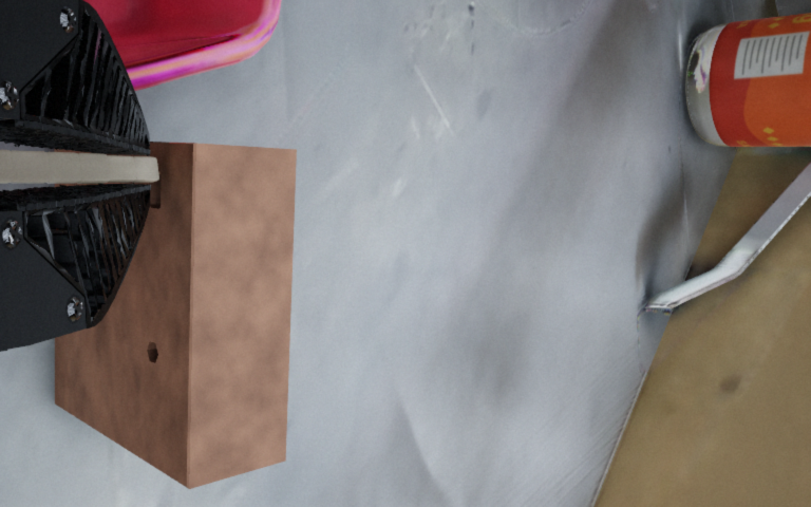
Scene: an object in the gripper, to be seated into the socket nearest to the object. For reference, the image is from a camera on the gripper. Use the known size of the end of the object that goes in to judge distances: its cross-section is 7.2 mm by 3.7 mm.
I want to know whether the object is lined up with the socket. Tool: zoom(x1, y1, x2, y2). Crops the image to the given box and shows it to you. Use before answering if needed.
zoom(0, 70, 180, 250)
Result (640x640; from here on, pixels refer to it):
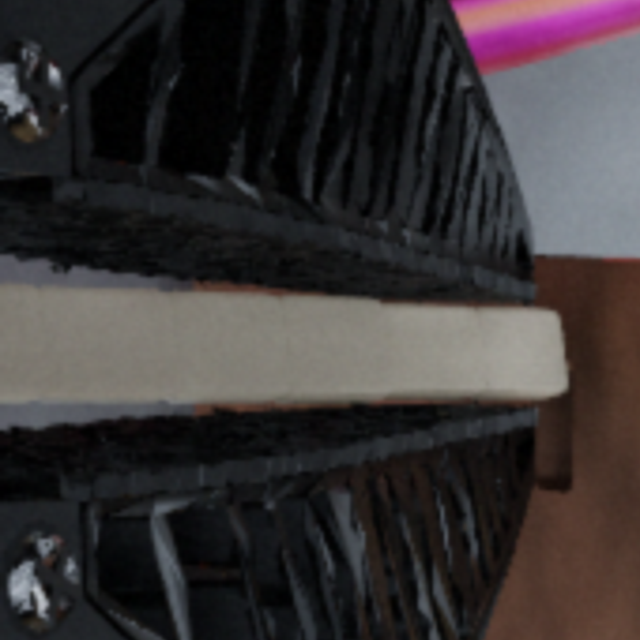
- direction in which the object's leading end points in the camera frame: [0.65, -0.06, 0.76]
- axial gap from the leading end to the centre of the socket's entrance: 1.3 mm

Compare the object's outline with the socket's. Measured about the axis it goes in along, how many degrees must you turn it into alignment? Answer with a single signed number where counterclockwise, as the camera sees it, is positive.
-14 degrees

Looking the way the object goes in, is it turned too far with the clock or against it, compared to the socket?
Against it
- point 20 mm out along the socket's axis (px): (289, 421)
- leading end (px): (554, 355)

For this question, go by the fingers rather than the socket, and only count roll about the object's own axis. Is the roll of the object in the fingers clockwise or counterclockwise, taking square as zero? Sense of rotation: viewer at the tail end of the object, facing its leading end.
counterclockwise
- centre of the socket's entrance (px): (552, 425)

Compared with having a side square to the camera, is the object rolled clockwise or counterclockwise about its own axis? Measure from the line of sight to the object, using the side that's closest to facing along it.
counterclockwise

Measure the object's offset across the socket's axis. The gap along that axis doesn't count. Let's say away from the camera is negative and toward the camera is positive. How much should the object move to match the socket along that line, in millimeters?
-2.8 mm

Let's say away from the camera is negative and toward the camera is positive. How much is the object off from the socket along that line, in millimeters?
+2.8 mm

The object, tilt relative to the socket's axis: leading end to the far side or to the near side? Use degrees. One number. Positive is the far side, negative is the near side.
+4
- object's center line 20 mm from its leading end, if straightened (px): (286, 346)
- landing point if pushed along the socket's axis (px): (570, 355)
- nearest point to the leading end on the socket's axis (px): (537, 424)

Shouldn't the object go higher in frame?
No
